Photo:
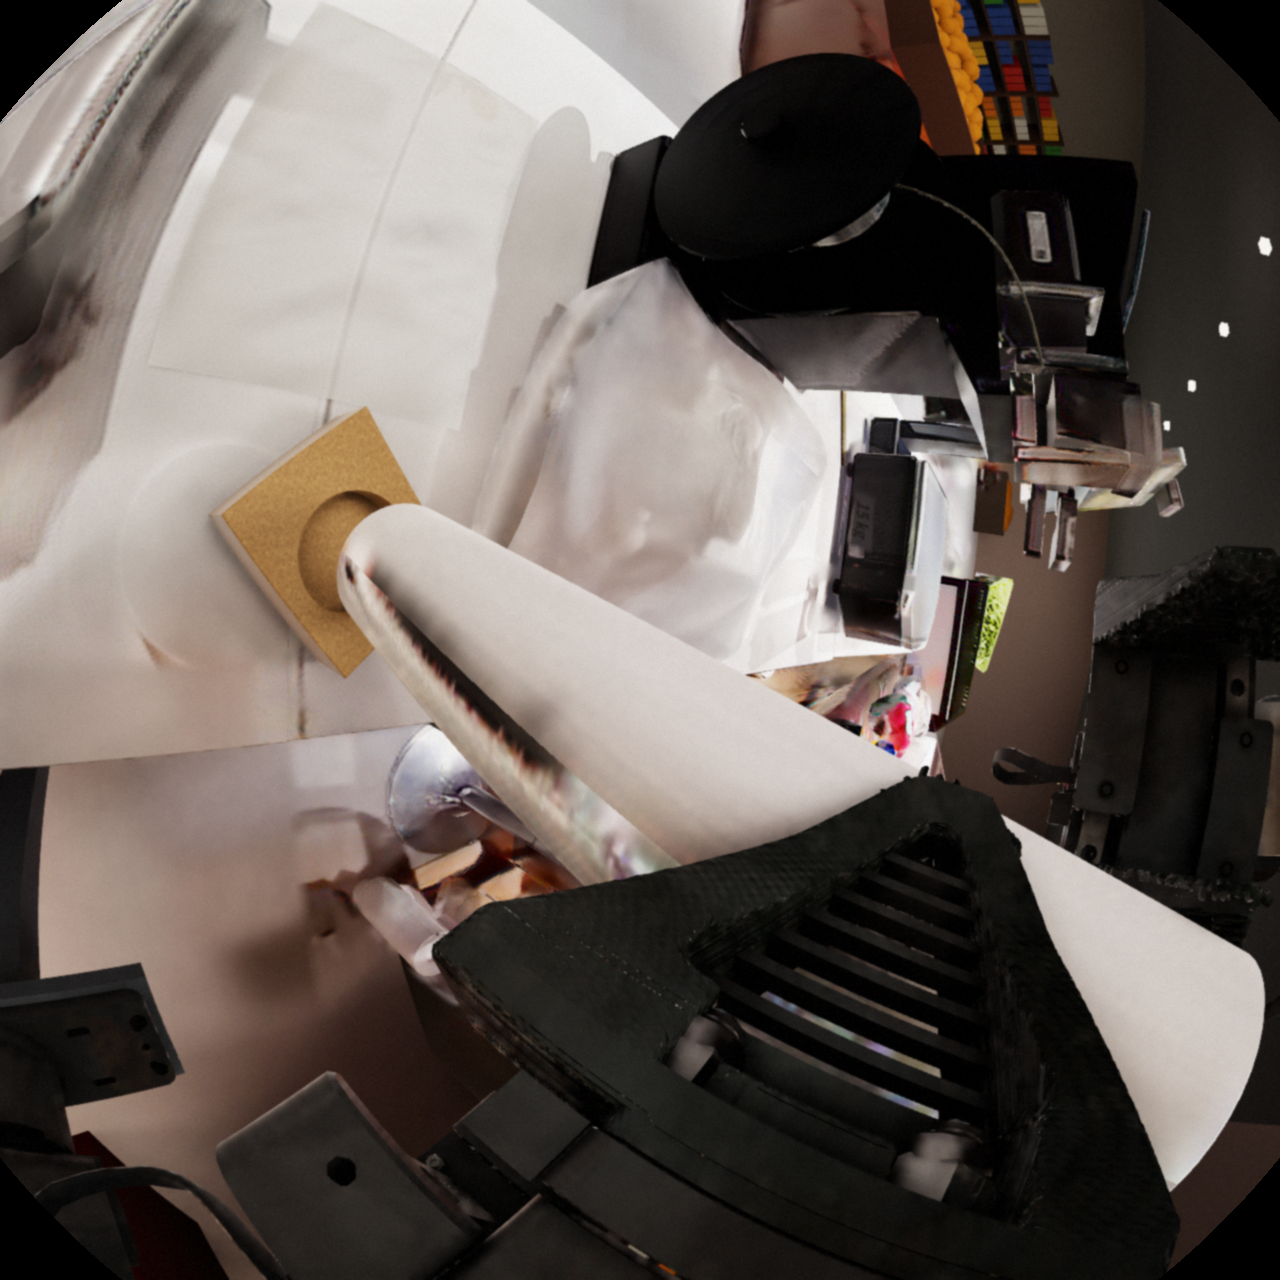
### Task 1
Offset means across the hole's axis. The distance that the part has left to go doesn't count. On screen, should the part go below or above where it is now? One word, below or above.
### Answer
above
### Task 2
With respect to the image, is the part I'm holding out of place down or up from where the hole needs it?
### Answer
down
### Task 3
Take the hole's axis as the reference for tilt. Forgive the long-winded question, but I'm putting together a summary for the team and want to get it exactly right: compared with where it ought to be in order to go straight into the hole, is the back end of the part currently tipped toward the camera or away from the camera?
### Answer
Toward
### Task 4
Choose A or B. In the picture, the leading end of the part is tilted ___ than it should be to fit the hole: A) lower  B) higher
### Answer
B
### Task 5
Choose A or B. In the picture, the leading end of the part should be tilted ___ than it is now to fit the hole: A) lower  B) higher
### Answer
A
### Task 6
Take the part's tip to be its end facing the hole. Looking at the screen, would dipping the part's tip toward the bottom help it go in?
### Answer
Yes
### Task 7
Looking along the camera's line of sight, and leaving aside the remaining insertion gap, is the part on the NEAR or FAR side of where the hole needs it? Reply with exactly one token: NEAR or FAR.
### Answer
FAR
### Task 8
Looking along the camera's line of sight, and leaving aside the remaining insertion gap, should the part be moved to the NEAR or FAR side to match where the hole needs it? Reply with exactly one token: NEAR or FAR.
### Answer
NEAR
